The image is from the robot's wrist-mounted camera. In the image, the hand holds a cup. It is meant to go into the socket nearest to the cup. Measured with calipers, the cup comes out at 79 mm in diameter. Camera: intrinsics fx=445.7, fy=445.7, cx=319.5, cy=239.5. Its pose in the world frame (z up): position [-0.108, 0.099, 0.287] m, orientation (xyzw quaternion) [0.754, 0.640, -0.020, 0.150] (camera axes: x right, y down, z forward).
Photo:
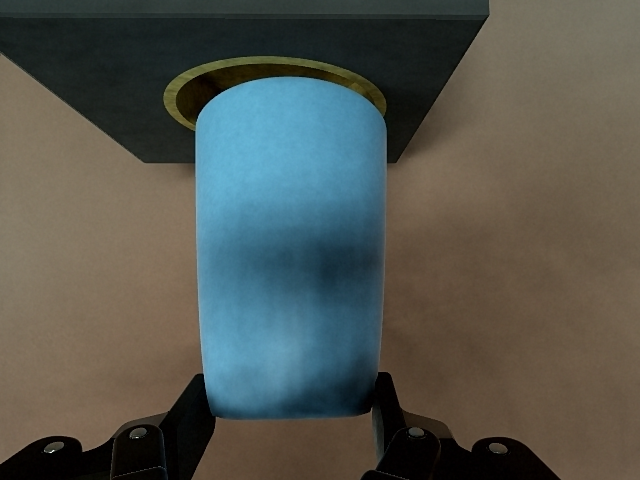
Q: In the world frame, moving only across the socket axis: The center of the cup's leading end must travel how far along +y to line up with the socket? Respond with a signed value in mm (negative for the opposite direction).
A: -6.0
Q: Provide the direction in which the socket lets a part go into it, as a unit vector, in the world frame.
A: [-0.94, 0.10, -0.31]
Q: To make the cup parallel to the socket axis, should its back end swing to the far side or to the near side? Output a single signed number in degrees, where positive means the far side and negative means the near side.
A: 13
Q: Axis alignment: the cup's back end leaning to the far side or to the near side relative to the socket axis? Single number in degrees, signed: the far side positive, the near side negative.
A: -13
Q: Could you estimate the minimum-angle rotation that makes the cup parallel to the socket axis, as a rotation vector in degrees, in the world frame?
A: [3, 12, -4]
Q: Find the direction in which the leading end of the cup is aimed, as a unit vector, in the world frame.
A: [-0.86, 0.02, -0.51]
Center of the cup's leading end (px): (292, 139)
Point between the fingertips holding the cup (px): (294, 393)
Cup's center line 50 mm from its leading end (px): (292, 251)
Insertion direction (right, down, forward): [0.00, -0.99, 0.12]
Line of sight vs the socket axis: 67°
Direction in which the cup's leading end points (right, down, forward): [-0.02, -0.94, 0.34]
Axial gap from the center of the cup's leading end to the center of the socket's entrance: 11.5 mm
